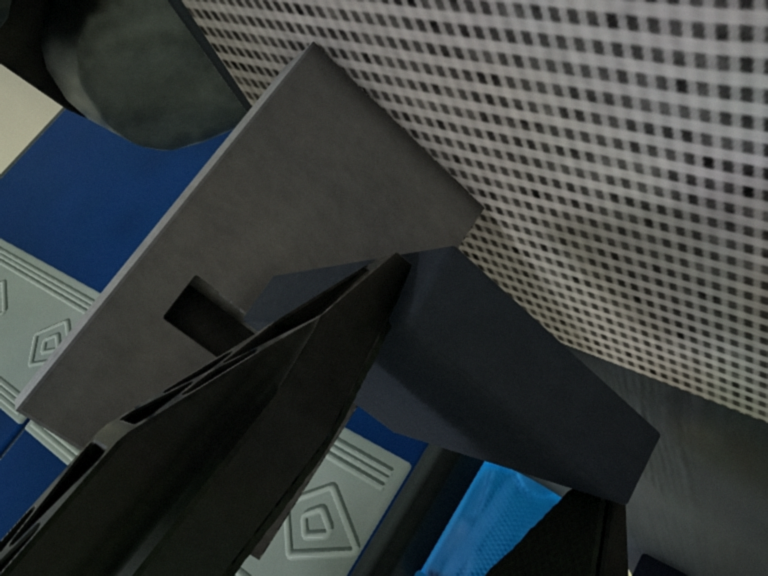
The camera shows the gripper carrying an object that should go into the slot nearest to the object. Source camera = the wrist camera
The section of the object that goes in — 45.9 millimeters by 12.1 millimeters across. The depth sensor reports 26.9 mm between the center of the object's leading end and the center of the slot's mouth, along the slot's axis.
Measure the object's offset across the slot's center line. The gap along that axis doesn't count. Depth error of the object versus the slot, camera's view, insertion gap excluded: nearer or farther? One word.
farther

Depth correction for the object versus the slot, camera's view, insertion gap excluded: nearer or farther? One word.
nearer

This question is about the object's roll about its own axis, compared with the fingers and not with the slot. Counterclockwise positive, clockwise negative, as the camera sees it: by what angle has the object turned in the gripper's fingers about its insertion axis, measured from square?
6°

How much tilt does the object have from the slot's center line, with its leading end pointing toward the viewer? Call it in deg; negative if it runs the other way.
0
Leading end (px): x=336, y=356
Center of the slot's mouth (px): x=254, y=351
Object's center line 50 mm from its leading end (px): x=456, y=375
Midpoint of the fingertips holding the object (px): x=516, y=373
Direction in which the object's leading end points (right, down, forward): [-0.45, 0.02, 0.89]
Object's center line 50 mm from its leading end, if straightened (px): x=458, y=373
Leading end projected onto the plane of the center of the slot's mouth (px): x=294, y=351
